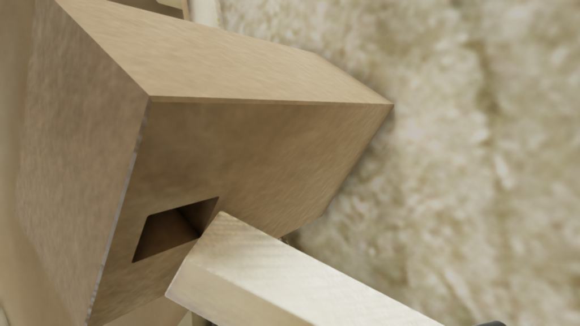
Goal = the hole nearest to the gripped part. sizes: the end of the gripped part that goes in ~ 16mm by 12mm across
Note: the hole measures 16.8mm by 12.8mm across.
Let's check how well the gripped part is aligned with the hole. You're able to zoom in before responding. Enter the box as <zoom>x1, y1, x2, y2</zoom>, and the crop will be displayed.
<zoom>90, 26, 390, 326</zoom>
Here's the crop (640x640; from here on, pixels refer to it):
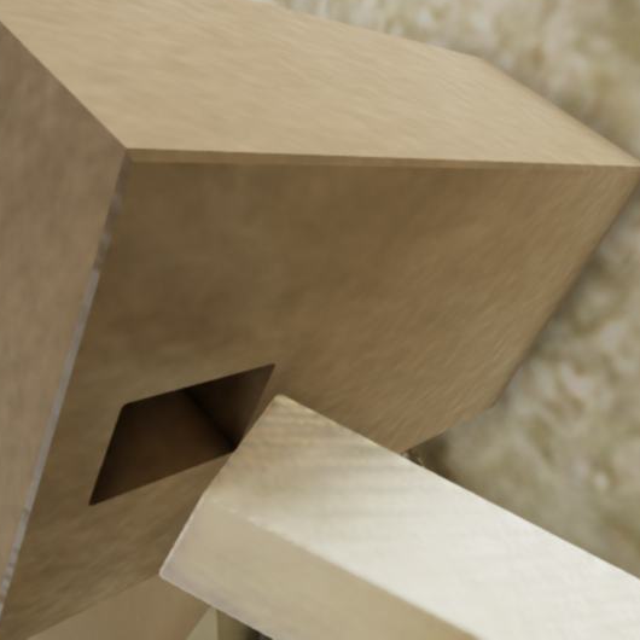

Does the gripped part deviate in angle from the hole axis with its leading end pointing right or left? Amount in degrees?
21 degrees left

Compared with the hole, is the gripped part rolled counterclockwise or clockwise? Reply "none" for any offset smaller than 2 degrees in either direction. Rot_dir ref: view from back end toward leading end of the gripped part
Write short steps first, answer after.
Across its leading end, its midline runs from [199, 515] to [238, 432]
Matched to the hole, that would run from [200, 514] to [238, 433]
So it's rolled about 1° clockwise
Final answer: none

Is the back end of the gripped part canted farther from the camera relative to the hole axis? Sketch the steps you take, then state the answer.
If it were straight, the gripped part would be seen about 65° from end-on
It's seen about 84° from end-on
Its back end leans 84 - 65 = 19° farther from the camera, so its leading end points closer to the camera
Final answer: Yes
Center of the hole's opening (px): [187, 430]
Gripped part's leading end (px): [218, 475]
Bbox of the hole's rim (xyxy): [87, 362, 276, 507]
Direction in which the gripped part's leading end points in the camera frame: [-0.87, -0.48, -0.01]
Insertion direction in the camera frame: [-0.69, -0.60, 0.41]
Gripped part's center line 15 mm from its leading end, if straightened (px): [321, 602]
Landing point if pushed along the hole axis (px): [185, 434]
